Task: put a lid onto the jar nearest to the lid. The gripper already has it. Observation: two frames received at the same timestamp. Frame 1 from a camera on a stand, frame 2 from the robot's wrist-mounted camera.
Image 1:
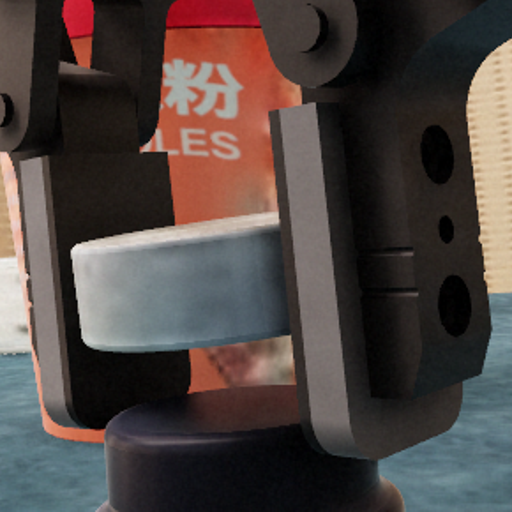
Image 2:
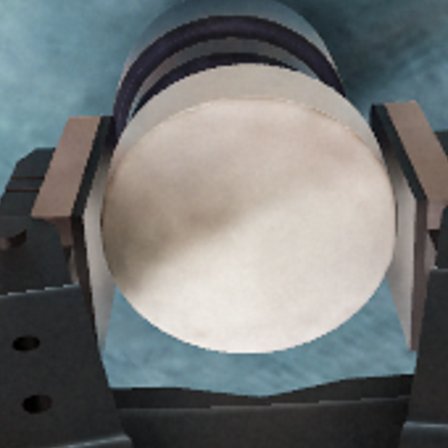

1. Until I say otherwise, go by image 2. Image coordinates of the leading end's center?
[247, 192]
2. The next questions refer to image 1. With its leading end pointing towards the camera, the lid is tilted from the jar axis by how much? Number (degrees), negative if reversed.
-2.1
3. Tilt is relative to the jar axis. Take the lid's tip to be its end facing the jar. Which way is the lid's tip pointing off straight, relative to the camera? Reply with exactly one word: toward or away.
away
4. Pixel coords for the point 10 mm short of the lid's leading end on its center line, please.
[228, 242]
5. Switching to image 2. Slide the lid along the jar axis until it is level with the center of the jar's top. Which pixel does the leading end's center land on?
[244, 162]
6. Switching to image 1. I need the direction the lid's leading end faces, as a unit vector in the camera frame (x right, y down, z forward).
[0.14, 0.99, -0.05]
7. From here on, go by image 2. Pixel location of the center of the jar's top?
[234, 162]
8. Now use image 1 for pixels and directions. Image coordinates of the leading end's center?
[239, 319]
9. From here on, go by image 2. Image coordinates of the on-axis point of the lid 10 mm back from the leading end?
[249, 227]
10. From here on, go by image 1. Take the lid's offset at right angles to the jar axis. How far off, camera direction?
1.0 mm too close to the camera.
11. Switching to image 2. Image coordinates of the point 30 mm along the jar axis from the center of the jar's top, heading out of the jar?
[241, 254]
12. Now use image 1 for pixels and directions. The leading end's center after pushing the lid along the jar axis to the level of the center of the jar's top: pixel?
[246, 407]
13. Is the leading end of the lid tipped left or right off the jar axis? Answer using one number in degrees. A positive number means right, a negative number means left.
+3.3
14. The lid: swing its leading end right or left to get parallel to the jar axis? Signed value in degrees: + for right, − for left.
-3.3
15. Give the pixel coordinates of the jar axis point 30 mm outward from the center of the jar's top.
[218, 174]
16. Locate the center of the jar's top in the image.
[237, 406]
